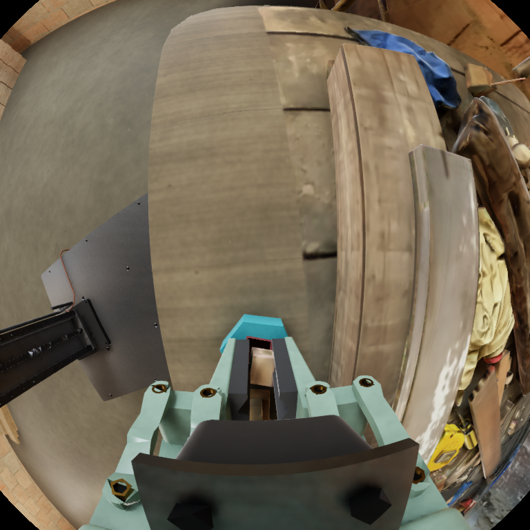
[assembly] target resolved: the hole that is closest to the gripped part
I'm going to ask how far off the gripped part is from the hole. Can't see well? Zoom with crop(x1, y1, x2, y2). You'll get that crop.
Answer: crop(200, 310, 300, 410)
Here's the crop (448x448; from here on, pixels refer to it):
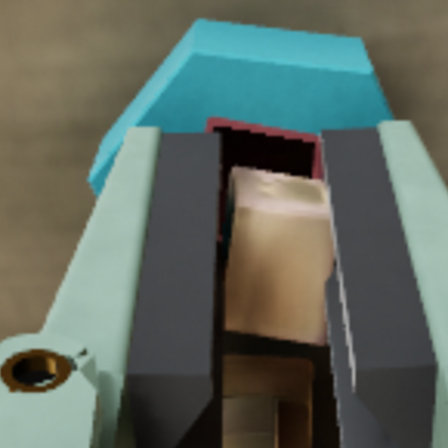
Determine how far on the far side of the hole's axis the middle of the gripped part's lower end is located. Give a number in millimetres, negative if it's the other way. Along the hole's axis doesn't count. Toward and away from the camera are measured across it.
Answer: +4.1
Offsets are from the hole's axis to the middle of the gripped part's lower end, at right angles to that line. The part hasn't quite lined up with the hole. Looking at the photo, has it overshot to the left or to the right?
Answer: It has overshot to the right.
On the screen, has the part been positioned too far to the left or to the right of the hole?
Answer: It has been positioned too far to the right.
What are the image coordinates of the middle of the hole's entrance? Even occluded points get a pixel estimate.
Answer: (262,203)
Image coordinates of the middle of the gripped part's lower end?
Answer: (275,236)
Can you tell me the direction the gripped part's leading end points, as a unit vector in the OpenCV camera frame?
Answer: [-0.04, -0.05, 1.00]
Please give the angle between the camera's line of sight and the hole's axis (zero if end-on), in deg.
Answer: 24°
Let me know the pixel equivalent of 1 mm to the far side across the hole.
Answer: 6.4
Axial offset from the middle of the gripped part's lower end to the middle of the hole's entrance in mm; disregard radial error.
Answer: 2.5 mm
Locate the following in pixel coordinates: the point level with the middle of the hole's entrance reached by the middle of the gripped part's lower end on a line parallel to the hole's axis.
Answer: (275,228)
